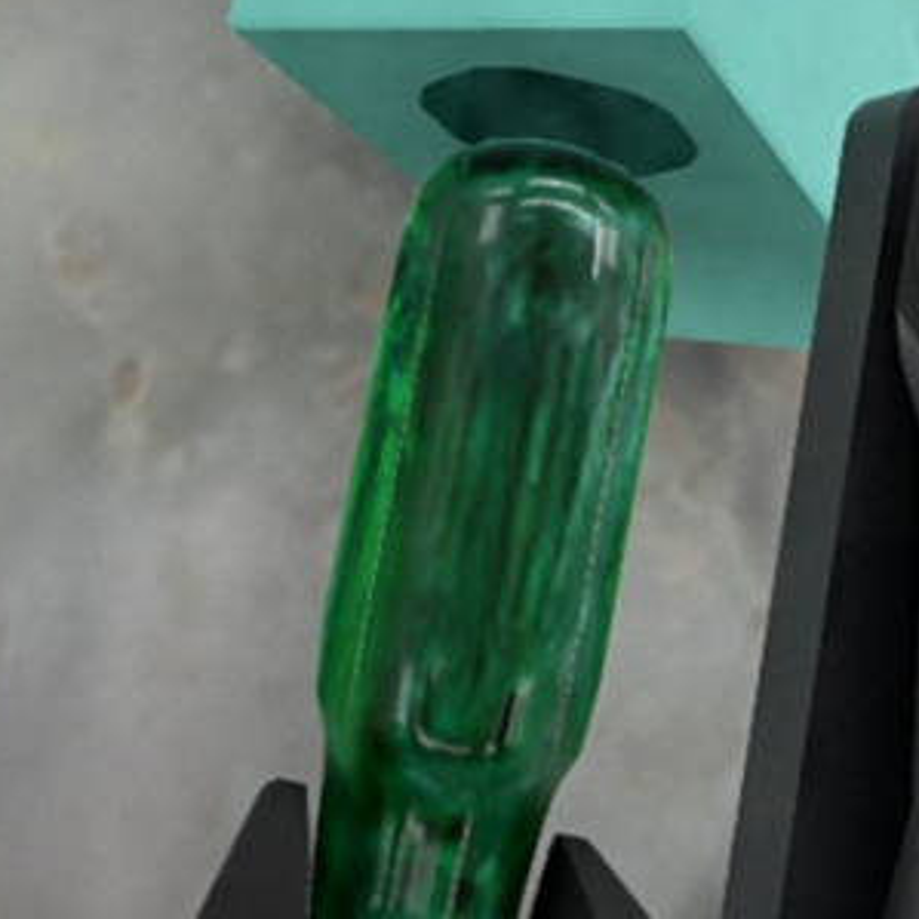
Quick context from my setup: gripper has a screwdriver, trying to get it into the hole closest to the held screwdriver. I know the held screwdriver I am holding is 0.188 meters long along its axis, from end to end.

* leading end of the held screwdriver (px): (556, 146)
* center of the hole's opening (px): (557, 126)
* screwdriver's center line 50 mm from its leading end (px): (443, 743)
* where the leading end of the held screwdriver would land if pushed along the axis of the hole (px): (561, 120)
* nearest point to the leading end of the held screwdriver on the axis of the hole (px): (552, 152)
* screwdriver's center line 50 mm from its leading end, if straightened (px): (439, 756)
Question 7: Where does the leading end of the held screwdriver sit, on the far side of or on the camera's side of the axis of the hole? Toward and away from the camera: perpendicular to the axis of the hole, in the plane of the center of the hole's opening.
camera's side
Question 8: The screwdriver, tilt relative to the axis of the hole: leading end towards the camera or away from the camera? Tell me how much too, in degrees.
towards, 13 degrees
